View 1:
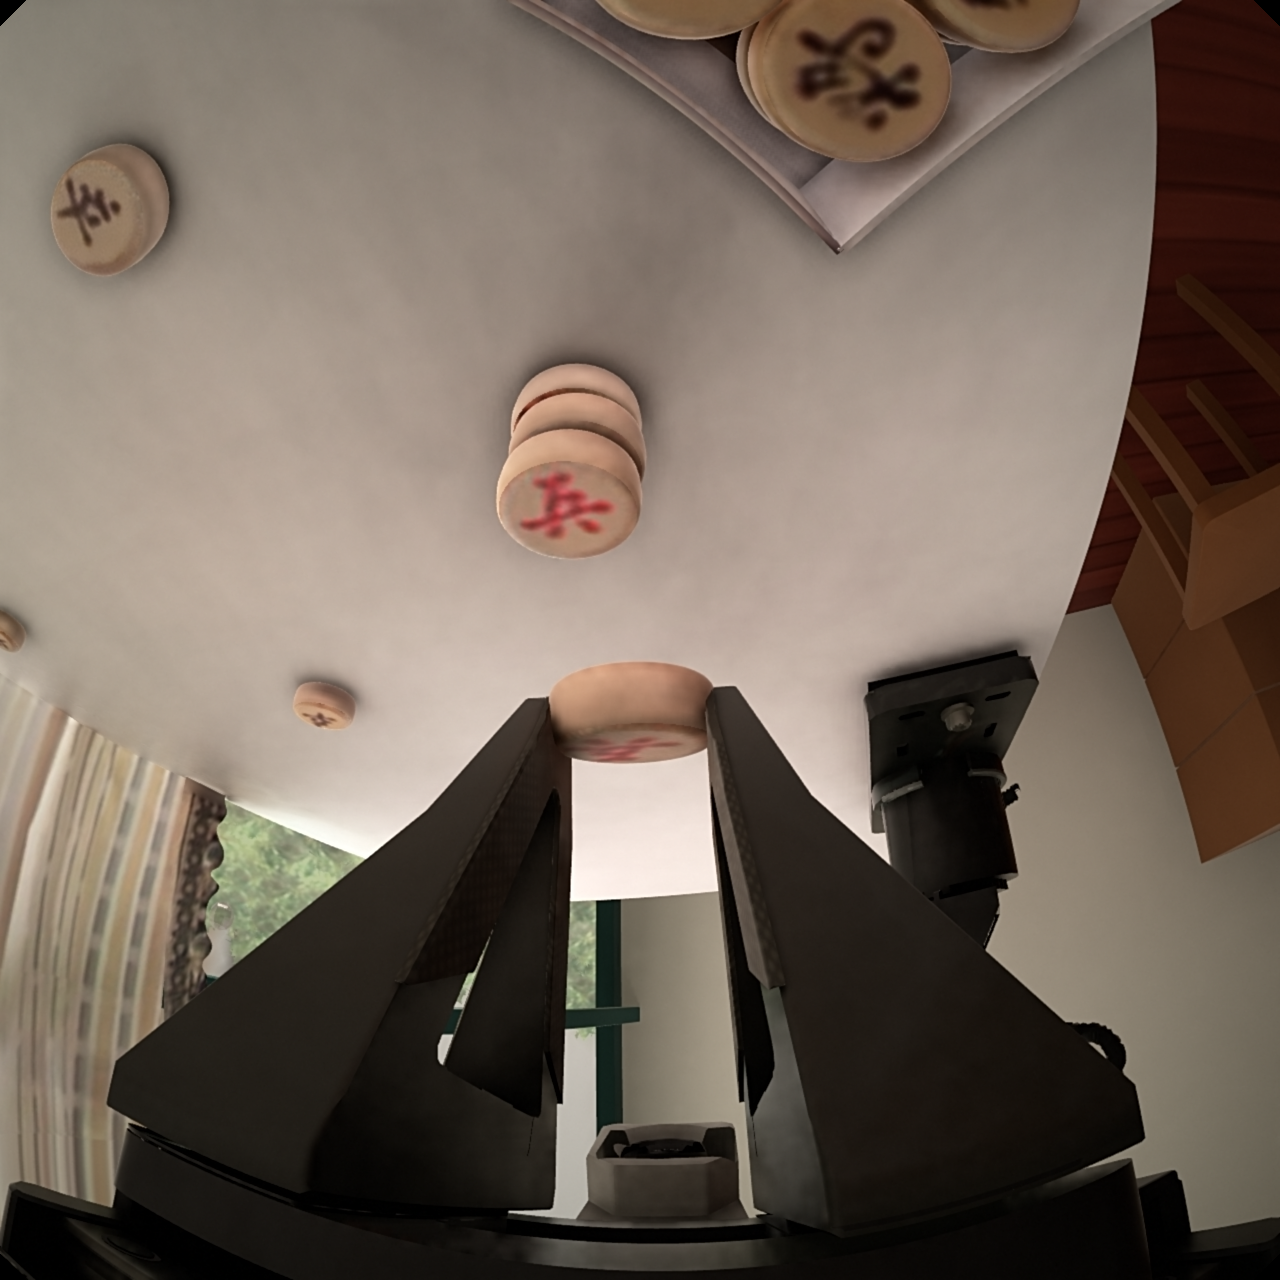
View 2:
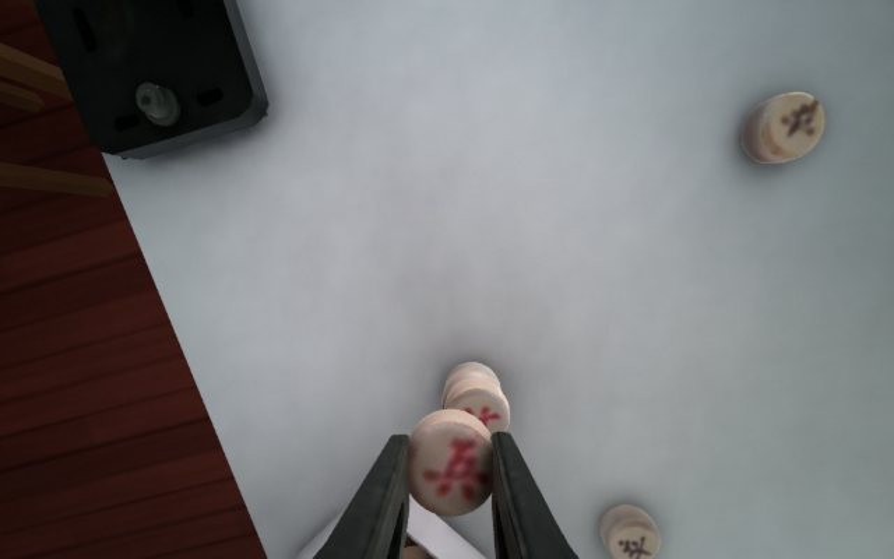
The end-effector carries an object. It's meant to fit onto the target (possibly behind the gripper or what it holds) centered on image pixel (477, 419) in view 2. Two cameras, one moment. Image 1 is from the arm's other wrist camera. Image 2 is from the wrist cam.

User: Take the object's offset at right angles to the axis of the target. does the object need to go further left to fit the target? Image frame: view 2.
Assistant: no

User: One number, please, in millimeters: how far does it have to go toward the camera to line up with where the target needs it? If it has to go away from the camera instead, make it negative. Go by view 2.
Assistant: -9 mm

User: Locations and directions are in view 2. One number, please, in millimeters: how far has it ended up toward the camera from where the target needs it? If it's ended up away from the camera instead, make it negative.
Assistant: +9 mm

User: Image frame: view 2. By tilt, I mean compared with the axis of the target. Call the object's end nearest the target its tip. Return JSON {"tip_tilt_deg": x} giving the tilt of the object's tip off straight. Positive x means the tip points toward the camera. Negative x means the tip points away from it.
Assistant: {"tip_tilt_deg": -10}

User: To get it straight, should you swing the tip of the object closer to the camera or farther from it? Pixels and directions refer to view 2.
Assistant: closer
